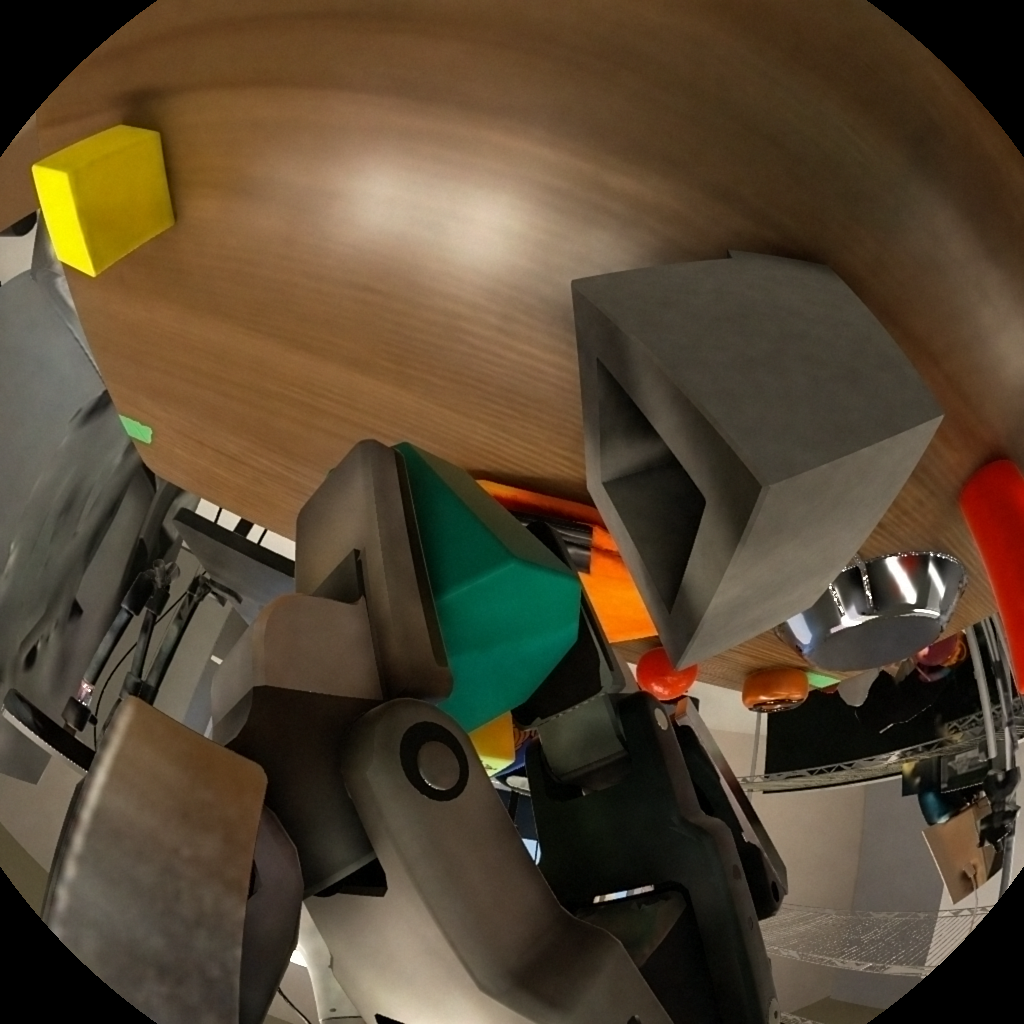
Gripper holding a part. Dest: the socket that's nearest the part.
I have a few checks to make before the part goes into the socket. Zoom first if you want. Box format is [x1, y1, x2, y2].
[350, 260, 900, 810]
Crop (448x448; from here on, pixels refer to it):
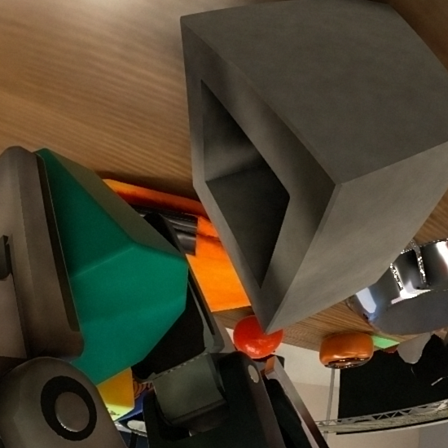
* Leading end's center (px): (134, 233)
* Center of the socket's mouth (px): (234, 185)
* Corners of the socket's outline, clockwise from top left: (200, 78), (290, 196), (260, 289), (204, 180)
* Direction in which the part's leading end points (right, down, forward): [0.85, -0.37, 0.38]
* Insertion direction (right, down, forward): [0.95, -0.30, 0.03]

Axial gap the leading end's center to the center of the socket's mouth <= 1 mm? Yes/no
No
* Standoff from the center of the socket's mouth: 26.6 mm
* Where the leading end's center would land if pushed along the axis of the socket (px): (239, 199)
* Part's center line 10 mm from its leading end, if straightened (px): (94, 246)

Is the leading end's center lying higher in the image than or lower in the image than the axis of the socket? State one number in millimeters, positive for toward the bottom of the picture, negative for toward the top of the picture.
3.6

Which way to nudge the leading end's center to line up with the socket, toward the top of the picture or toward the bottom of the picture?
Up

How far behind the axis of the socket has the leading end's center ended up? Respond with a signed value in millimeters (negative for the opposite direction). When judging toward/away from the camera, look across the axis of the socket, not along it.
-0.3

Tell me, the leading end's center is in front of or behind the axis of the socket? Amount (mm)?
0.3 mm in front

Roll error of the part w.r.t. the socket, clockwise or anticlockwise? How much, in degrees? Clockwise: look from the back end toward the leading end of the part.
10° anticlockwise

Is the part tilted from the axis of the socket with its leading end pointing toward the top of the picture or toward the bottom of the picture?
Up

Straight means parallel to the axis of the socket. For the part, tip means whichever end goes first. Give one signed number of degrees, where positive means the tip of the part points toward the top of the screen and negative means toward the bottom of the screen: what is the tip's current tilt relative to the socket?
7

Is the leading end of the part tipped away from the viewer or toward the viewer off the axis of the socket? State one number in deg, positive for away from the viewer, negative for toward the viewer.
20

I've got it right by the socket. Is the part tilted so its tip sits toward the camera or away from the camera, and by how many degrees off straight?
Tip away from the camera, 20°
